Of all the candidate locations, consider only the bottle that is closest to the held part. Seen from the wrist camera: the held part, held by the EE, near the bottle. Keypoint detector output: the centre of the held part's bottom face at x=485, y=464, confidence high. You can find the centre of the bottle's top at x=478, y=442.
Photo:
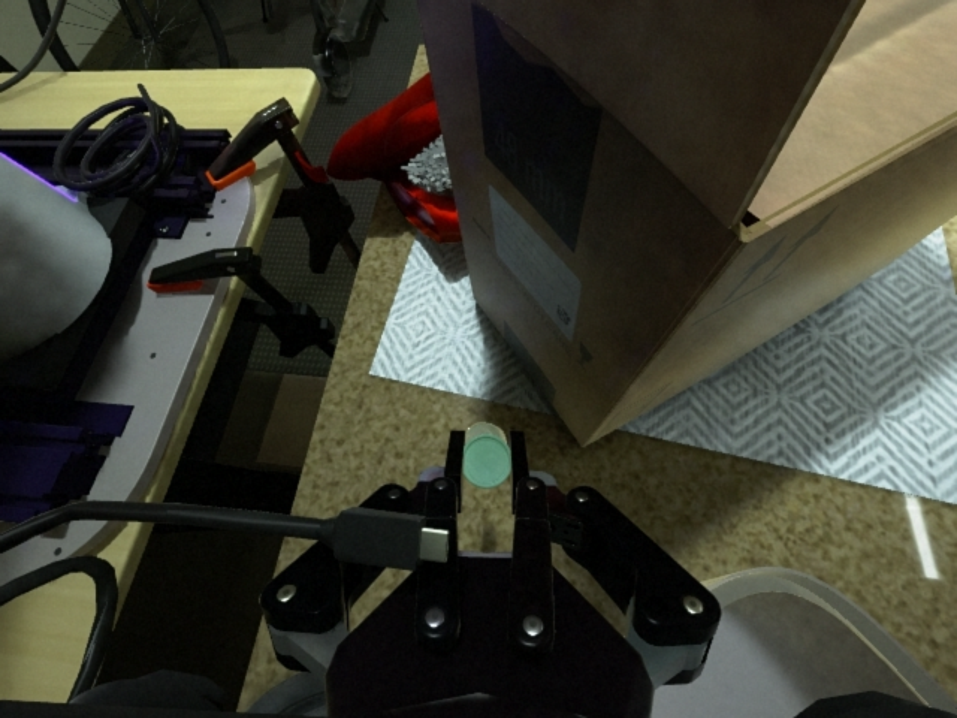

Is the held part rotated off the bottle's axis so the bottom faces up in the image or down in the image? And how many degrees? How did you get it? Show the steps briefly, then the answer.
Bottom at x=485, y=464
20 mm back along its center line: x=486, y=460
If it were straight, that would be at x=483, y=459
The difference has a component of 0.9 px down in the image
At about 2.17 px/mm, that's 0.9 / 2.17 = 0.4 mm
Its tail end leans asin(0.4 / 20) = 1° that way, so its bottom points up in the image
=> Up, 1 deg
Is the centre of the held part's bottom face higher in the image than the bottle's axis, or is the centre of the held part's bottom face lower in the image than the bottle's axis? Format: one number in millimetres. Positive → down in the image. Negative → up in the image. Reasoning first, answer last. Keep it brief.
Bottom at x=485, y=464, bottle at x=478, y=442
Gap along the axis ≈ 18.1 mm
Pushed straight on, it lands at x=488, y=467
Its miss has a component of 25.0 px down in the image
Scale that way ≈ 1.79 px/mm
Offset = 25.0 / 1.79 = 14.0 mm
=> 14.0
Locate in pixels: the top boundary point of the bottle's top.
x=478, y=426
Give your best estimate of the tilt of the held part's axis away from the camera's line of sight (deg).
5 deg
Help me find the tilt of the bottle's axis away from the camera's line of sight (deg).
10 deg
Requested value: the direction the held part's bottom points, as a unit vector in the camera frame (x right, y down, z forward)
[0.01, 0.35, 0.94]
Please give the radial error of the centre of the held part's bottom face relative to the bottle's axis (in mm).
14.9 mm
